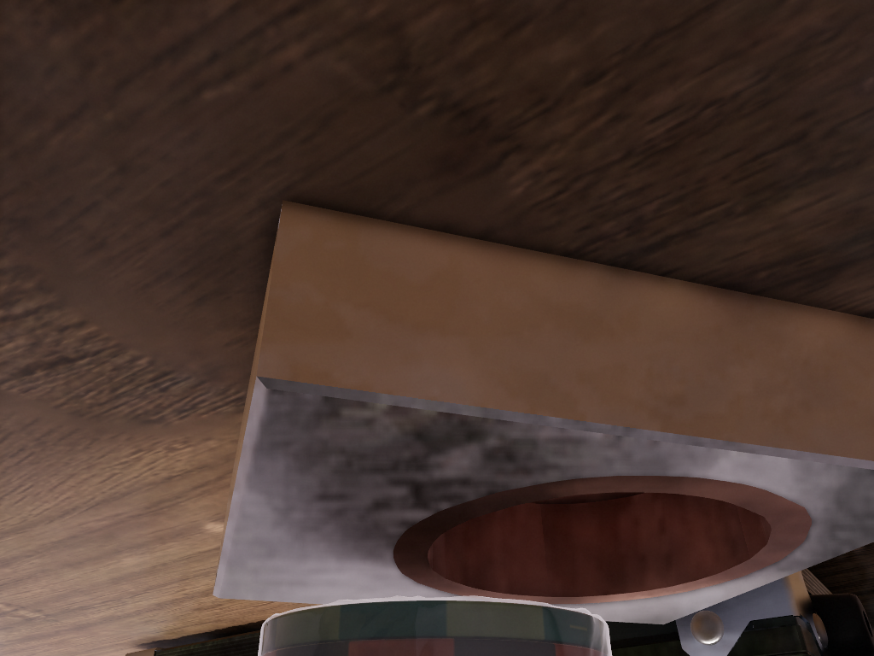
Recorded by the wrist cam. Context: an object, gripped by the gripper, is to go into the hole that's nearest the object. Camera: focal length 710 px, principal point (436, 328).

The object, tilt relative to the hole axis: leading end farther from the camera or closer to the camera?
Closer

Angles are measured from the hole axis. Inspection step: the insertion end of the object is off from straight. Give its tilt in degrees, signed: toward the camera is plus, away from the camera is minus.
4°

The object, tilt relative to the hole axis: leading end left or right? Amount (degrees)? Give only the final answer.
Right, 1 deg

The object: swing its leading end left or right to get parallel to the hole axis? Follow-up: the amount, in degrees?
Left, 1 deg

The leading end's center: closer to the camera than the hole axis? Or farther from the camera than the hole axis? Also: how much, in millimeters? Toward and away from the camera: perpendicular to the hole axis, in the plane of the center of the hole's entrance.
Closer, 5.0 mm

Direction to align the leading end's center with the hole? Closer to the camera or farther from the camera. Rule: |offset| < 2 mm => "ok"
Farther
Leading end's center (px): (435, 622)
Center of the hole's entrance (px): (594, 554)
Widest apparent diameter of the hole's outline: 343 px
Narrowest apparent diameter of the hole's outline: 102 px
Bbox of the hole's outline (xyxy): [428, 492, 770, 596]
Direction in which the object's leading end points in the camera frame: [0.00, -0.86, 0.51]
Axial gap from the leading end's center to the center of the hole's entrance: 8.7 mm
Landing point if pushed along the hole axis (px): (434, 550)
